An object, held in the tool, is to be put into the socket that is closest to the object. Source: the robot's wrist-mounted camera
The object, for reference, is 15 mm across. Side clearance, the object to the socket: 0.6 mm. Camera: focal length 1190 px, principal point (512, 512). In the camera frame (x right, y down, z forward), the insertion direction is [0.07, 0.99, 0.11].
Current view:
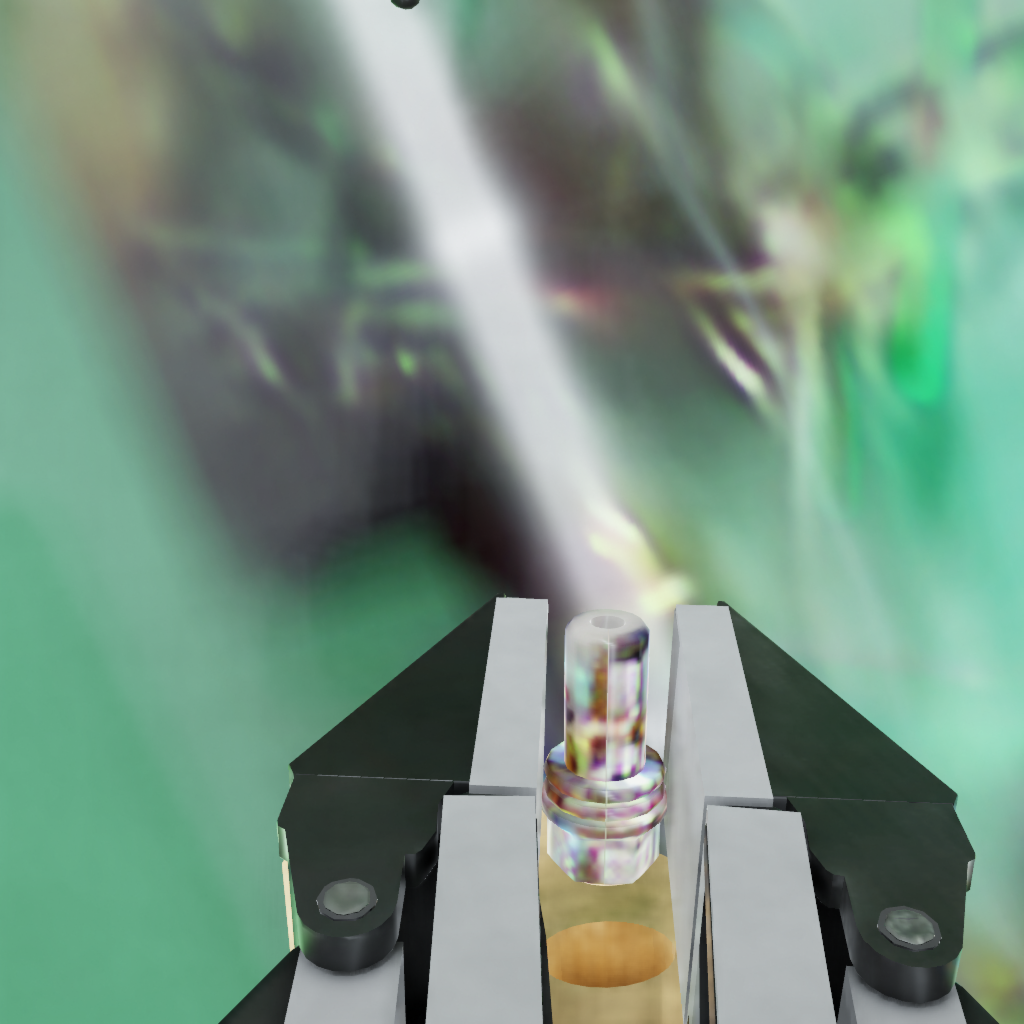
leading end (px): (602, 859)
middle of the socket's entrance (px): (606, 952)
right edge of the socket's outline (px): (675, 949)
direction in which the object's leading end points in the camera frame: [0.00, 0.96, 0.29]
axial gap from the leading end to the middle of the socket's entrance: 9 mm
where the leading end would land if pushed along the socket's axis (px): (607, 934)

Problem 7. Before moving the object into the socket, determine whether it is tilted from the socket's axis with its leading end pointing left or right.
left

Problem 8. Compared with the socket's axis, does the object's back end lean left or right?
right

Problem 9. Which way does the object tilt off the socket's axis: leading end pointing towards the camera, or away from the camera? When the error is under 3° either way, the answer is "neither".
away

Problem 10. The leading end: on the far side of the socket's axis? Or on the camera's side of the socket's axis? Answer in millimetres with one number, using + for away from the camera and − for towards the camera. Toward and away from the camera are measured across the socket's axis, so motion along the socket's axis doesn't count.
5

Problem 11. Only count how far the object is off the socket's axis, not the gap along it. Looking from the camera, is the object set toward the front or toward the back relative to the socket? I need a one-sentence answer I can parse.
It is set toward the back.
